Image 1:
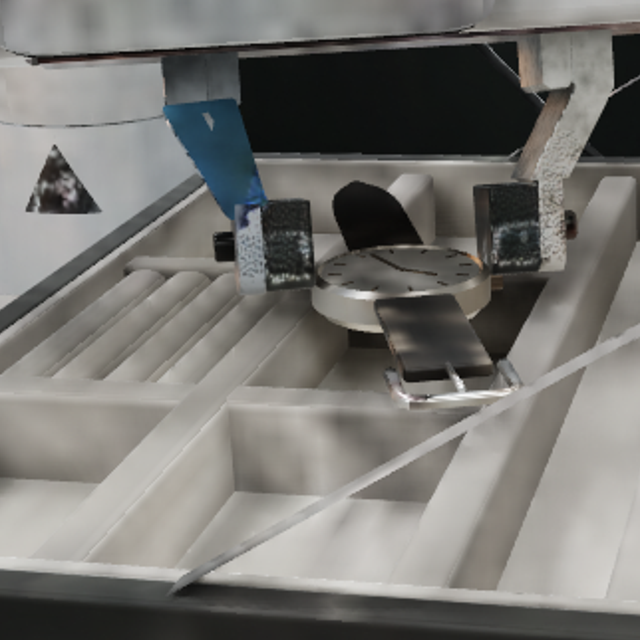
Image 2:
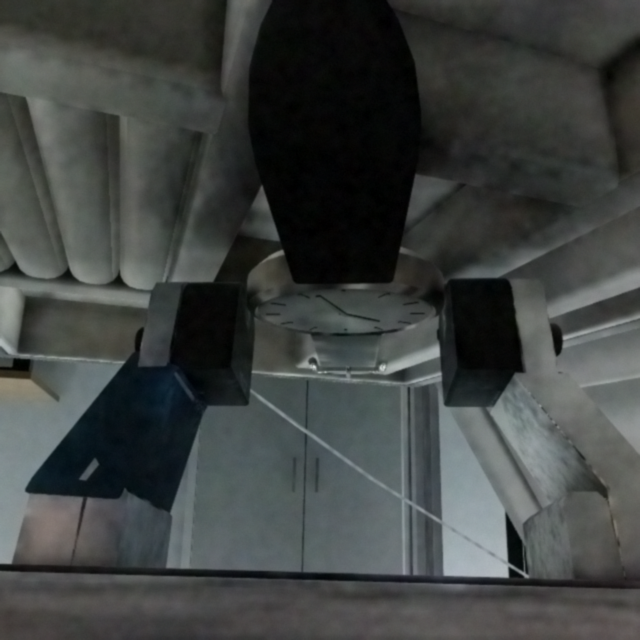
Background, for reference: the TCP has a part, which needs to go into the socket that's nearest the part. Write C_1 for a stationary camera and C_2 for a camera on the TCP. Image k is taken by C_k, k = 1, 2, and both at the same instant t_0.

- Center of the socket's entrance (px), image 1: [406, 327]
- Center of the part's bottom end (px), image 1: [401, 307]
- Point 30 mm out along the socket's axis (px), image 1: [399, 175]
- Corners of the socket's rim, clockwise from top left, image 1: [343, 271], [548, 277], [485, 395], [240, 384]
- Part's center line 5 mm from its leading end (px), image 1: [400, 282]
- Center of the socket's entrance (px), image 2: [347, 264]
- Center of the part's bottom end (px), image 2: [344, 273]
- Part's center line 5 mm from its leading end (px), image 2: [344, 299]
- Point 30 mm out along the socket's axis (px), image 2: [345, 426]
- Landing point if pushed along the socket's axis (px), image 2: [345, 257]
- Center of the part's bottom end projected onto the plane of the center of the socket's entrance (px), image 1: [402, 321]

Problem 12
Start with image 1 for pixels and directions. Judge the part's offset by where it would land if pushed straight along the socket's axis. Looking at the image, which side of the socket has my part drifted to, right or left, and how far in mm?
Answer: Left, 0.8 mm

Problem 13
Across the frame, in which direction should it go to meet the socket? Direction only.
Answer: right

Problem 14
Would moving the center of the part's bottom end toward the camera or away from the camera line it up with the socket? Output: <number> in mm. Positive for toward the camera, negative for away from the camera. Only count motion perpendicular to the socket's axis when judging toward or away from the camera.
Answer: 3.5

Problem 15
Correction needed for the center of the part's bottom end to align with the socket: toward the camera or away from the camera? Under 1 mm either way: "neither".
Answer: Toward
